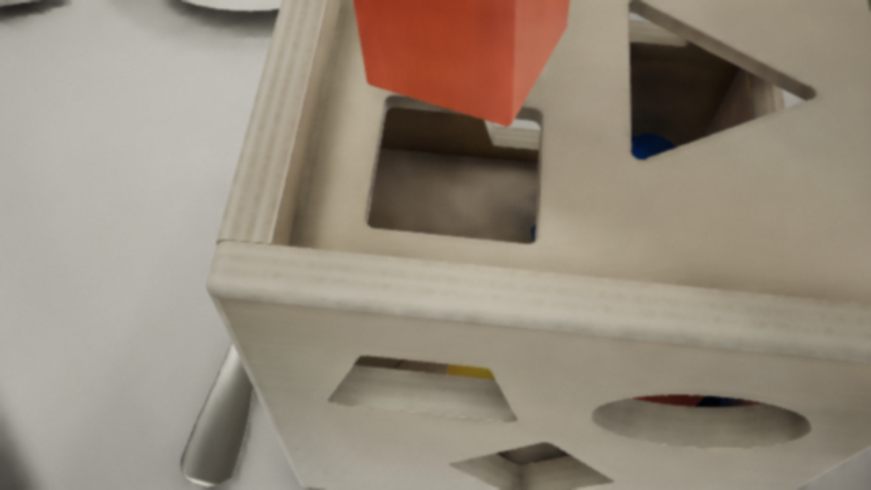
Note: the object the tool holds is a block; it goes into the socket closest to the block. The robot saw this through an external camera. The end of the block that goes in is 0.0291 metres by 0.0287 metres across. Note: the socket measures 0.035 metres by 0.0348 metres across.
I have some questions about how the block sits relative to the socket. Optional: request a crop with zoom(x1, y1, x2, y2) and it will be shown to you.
zoom(240, 0, 630, 390)
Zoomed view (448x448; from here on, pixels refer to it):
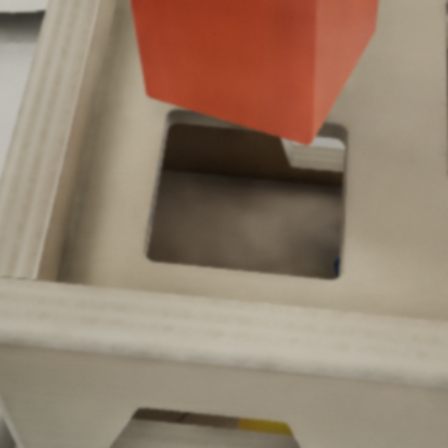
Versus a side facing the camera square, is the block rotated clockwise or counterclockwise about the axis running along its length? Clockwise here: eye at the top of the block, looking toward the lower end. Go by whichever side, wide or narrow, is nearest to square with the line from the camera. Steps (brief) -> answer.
Across its lower end, its midline runs from [184, 42] to [345, 88]
Square to the camera, that would run from [175, 68] to [351, 61]
So it's rolled about 25° clockwise
Answer: Clockwise
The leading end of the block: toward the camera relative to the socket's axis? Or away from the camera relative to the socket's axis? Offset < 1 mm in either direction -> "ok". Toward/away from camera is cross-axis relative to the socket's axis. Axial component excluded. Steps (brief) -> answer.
Lower end at [262, 64], socket at [250, 189]
Gap along the axis ≈ 24.6 mm
Pushed straight in, it lands at [254, 157]
Its miss has a component of 32.2 px away from the camera
Scale that way ≈ 4.33 px/mm
Offset = 32.2 / 4.33 = 7.4 mm
Answer: Away
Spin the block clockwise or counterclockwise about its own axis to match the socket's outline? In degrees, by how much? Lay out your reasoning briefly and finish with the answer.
Across its lower end, its midline runs from [184, 42] to [345, 88]
Matched to the socket, that would run from [175, 62] to [351, 67]
So it's rolled about 20° clockwise
Answer: Counterclockwise, 20 deg
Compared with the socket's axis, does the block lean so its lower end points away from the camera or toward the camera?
Toward
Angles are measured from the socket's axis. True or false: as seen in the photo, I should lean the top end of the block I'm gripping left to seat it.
False
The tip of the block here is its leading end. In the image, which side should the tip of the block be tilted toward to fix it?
Left
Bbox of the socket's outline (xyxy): [142, 108, 348, 280]
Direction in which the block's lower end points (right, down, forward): [0.06, 0.56, 0.83]
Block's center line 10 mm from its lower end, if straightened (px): [267, 19]
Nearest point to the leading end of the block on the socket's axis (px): [258, 99]
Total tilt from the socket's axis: 6 deg
